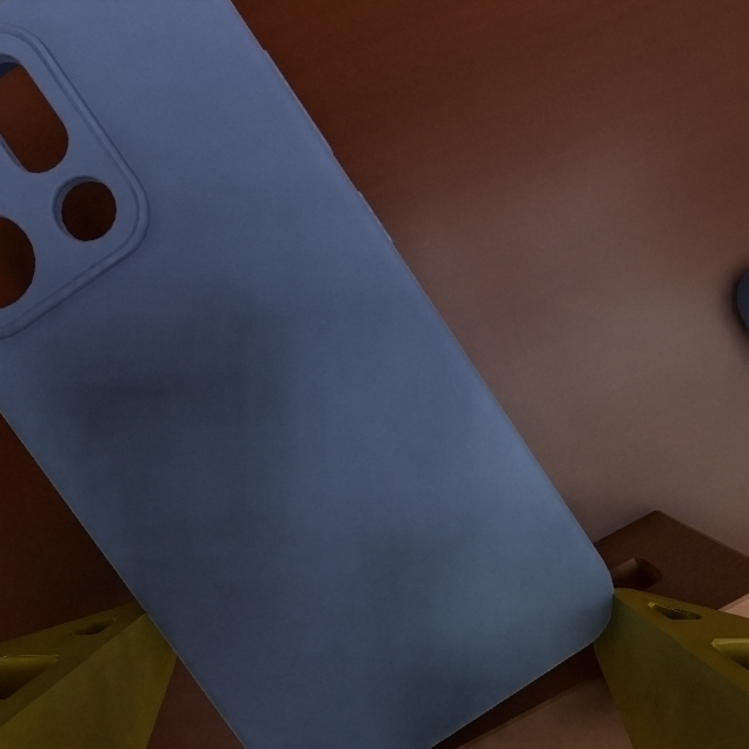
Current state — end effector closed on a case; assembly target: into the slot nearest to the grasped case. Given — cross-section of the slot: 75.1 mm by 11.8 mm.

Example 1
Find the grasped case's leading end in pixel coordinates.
[466, 707]

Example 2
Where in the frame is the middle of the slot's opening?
[519, 636]

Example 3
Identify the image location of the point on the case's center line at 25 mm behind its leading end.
[392, 602]

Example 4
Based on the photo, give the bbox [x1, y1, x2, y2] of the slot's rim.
[384, 555, 668, 726]

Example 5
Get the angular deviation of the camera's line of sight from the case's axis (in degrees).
52

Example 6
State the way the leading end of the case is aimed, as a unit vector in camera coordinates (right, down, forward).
[0.56, 0.83, 0.05]

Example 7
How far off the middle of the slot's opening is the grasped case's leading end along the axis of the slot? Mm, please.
10.7 mm

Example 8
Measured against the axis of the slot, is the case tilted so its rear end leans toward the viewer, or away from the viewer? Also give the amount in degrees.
1° toward

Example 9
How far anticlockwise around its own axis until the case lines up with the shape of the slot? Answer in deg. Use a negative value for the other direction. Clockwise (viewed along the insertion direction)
1

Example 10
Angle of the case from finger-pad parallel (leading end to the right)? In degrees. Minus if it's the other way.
32

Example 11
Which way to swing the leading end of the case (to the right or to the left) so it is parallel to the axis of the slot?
Left

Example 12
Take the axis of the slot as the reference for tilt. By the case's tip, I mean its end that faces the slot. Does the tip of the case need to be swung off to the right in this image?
No.

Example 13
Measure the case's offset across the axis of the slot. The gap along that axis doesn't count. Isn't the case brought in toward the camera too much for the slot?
Yes

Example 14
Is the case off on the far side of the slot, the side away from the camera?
No
